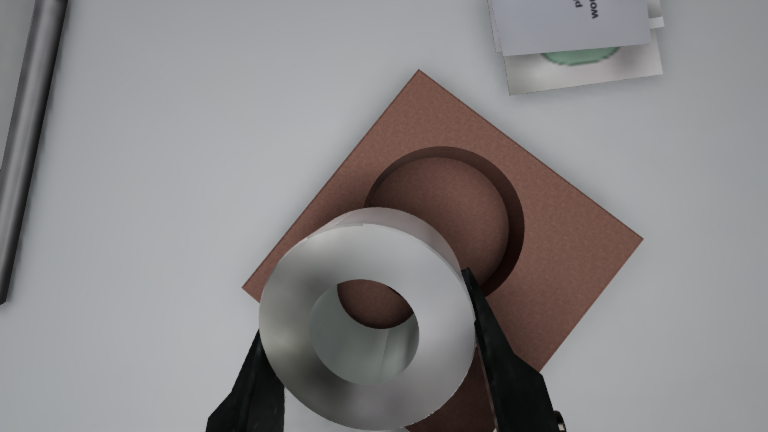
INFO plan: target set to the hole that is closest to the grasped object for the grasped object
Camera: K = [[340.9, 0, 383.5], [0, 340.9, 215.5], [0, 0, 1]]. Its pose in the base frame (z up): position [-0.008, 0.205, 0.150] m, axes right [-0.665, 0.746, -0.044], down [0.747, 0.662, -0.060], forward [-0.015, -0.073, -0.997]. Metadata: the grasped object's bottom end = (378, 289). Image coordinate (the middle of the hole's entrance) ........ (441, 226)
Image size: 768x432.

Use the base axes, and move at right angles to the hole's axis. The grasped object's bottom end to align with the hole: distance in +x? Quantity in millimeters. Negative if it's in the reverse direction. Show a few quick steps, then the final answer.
Move right ≈ 25.1 mm, along [-0.67, 0.75, 0.00]
Move down in the image ≈ -24.1 mm, along [0.75, 0.67, 0.00]
x: 25.1 × -0.67 + -24.1 × 0.75 = -34.9 mm
Final answer: -34.9
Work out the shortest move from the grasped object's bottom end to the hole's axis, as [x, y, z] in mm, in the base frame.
[-34.7, 2.7, 0.0]
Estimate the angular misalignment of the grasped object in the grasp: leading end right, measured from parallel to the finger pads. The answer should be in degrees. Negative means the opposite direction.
0
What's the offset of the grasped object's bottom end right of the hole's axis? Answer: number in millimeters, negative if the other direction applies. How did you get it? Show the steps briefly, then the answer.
Leading end at (378, 289), hole at (441, 226)
Gap along the axis ≈ 8.5 mm
Pushed straight in, it lands at (379, 286)
Its miss has a component of 62.5 px left
Scale that way ≈ 2.49 px/mm
Offset = 62.5 / 2.49 = 25.1 mm
Final answer: -25.1
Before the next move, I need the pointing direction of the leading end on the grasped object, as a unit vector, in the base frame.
[-0.22, -0.09, -0.97]
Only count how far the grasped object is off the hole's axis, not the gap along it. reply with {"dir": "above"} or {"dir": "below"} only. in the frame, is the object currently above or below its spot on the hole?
{"dir": "below"}
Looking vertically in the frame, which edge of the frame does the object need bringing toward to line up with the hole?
The top edge
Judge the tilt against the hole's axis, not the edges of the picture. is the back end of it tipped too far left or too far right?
left
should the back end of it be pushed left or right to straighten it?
right
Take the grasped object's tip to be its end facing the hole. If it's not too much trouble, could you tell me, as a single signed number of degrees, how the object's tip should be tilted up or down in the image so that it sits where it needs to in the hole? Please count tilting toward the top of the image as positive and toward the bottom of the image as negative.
-13°
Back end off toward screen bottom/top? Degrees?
Toward screen bottom, 13°
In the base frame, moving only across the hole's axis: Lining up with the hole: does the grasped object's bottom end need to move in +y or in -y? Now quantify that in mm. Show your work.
Move right ≈ 25.1 mm, along [-0.67, 0.75, 0.00]
Move down in the image ≈ -24.1 mm, along [0.75, 0.67, 0.00]
y: 25.1 × 0.75 + -24.1 × 0.67 = 2.7 mm
Final answer: +y, 2.7 mm
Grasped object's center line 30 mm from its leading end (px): (364, 328)
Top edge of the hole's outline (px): (440, 145)
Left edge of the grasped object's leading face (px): (297, 286)
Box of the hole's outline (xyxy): [361, 146, 524, 308]
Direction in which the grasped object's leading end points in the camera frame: [0.12, -0.17, 0.98]
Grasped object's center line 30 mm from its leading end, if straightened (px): (371, 305)
